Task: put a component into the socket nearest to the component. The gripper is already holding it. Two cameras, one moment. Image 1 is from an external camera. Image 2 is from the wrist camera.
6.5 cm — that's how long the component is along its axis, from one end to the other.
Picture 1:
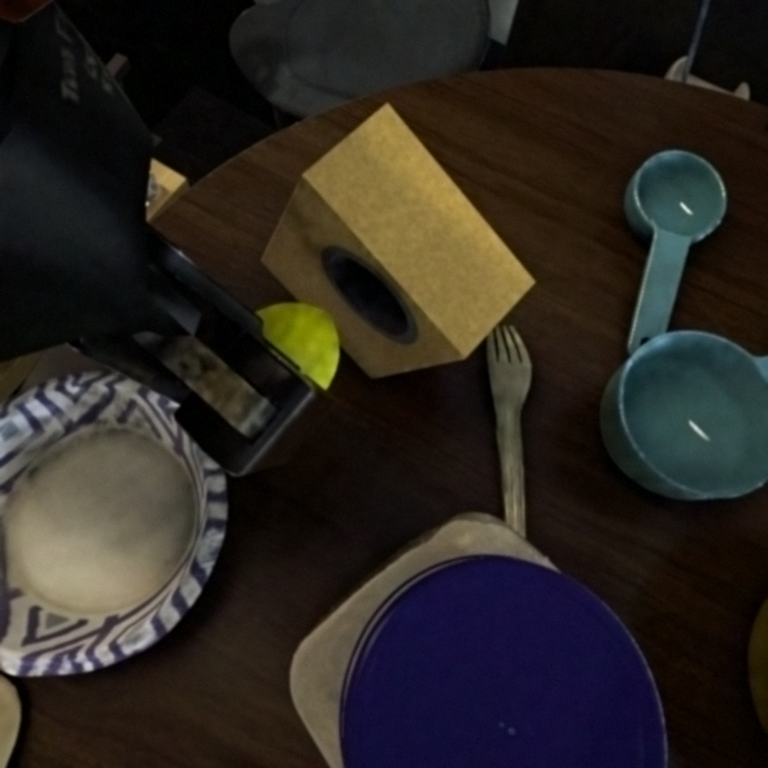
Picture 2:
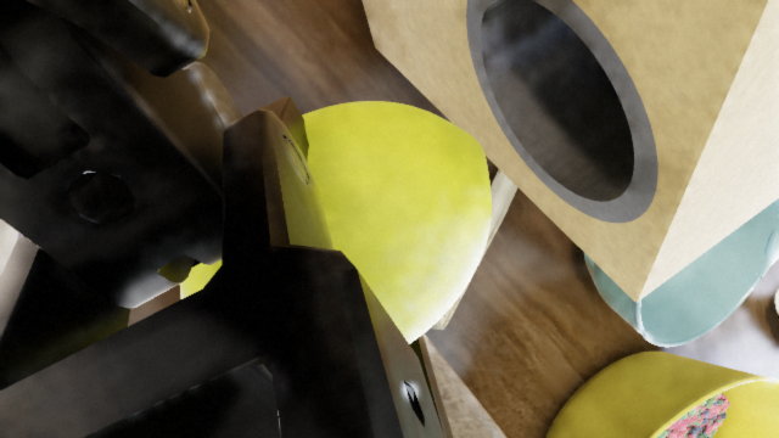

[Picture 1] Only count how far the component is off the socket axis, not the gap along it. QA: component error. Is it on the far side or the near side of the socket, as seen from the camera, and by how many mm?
Near side, 4 mm

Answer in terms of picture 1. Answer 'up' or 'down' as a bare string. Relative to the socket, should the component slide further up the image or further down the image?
down

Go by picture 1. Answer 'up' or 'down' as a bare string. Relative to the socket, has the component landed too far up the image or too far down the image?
up
